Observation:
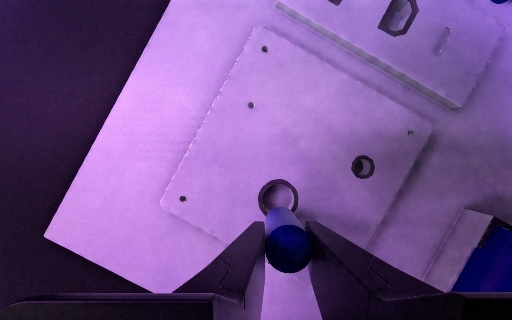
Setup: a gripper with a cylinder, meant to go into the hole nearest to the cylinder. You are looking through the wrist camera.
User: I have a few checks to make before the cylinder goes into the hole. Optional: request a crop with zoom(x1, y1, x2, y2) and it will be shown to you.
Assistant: zoom(220, 150, 360, 290)
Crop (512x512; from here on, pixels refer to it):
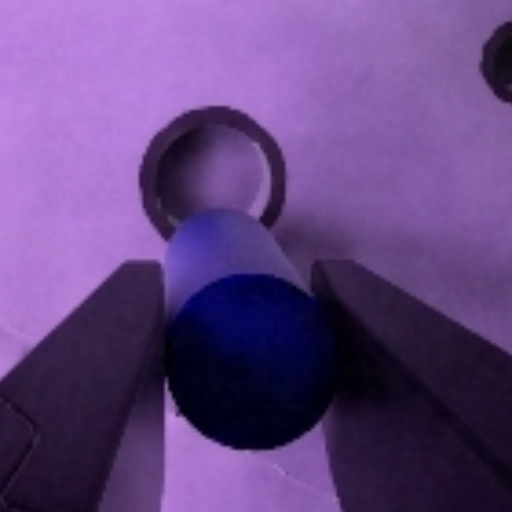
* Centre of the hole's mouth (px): (213, 182)
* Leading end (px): (222, 264)
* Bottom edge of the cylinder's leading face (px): (222, 322)
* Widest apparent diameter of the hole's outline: 117 px
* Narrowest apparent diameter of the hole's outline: 115 px
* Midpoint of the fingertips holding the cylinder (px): (223, 307)
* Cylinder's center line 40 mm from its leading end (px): (243, 335)
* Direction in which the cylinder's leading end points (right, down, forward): [0.04, 0.05, 1.00]
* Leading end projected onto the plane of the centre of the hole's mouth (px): (213, 247)
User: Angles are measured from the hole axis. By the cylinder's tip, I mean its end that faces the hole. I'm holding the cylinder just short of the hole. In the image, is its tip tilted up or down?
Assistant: Down
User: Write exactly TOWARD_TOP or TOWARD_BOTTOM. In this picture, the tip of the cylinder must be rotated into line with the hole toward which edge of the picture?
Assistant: TOWARD_TOP
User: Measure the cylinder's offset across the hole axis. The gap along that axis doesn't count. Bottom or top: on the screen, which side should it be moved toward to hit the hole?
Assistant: top
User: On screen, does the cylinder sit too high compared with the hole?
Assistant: No
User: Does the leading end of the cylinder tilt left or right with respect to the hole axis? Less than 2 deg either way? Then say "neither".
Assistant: Right
